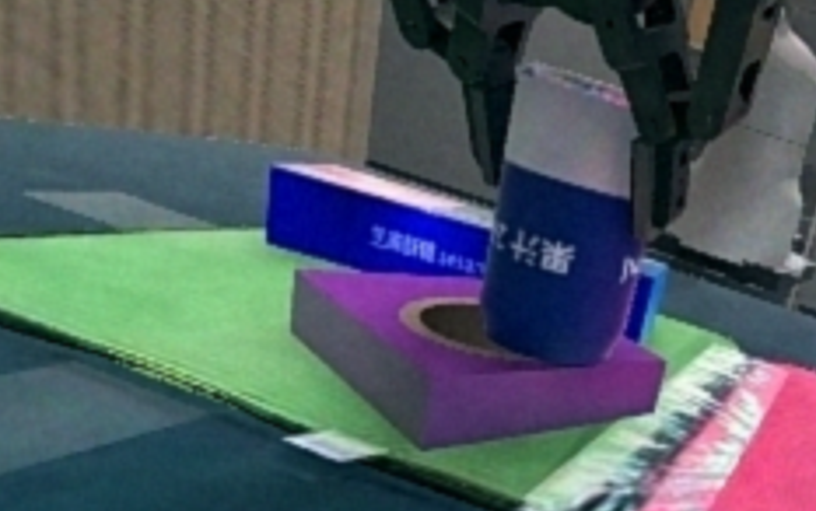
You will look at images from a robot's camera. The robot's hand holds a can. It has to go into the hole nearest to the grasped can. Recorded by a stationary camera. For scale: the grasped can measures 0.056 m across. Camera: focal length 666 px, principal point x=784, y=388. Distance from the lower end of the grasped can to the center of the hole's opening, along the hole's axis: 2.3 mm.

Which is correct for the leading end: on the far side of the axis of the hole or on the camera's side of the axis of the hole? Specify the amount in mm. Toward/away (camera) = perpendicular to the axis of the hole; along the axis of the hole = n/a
Hard to tell from this view: probably between 24.0 mm to the camera's side and 4.0 mm to the camera's side. A closer look or another angle would help.
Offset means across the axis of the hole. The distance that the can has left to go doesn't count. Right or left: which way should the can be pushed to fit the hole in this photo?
It should be pushed to the left.
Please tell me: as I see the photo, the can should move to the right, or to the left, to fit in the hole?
To the left
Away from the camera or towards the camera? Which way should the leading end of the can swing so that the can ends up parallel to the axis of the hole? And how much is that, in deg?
0 deg
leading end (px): x=549, y=341
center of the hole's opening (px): x=499, y=327
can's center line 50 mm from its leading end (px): x=574, y=220
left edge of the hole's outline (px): x=420, y=312
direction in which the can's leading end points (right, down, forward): [-0.29, 0.91, 0.29]
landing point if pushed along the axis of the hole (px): x=548, y=346
